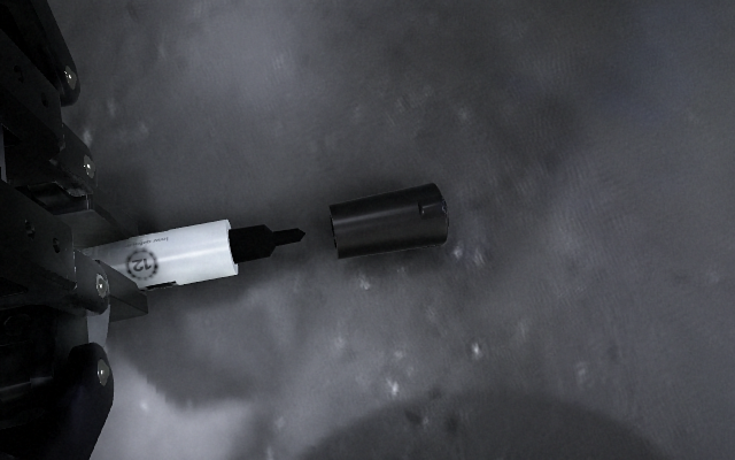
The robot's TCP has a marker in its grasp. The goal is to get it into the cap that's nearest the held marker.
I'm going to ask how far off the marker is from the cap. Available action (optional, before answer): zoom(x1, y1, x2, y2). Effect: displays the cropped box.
zoom(200, 140, 360, 300)
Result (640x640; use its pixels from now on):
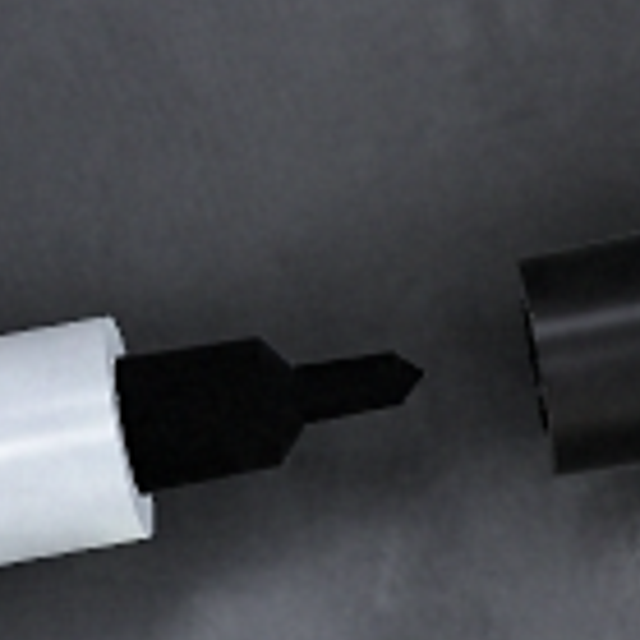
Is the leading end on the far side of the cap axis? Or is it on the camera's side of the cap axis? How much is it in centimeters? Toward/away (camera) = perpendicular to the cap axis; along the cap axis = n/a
Unclear from this view: probably between 1.8 cm to the camera's side and 1.1 cm to the far side. I'd look again from closer, or from another side.
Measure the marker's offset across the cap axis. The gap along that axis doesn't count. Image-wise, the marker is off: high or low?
High
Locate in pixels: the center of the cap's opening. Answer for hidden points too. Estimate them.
(535, 368)
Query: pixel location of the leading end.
(425, 372)
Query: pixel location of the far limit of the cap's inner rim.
(532, 368)
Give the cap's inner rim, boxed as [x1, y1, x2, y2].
[522, 296, 549, 440]
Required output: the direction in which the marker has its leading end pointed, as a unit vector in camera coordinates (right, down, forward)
[0.98, -0.18, 0.11]
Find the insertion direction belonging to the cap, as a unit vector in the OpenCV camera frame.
[0.98, -0.18, 0.10]
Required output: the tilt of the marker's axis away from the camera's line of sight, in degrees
89 deg
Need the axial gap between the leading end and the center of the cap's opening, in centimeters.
0.8 cm
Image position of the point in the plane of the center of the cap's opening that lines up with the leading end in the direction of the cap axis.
(533, 353)
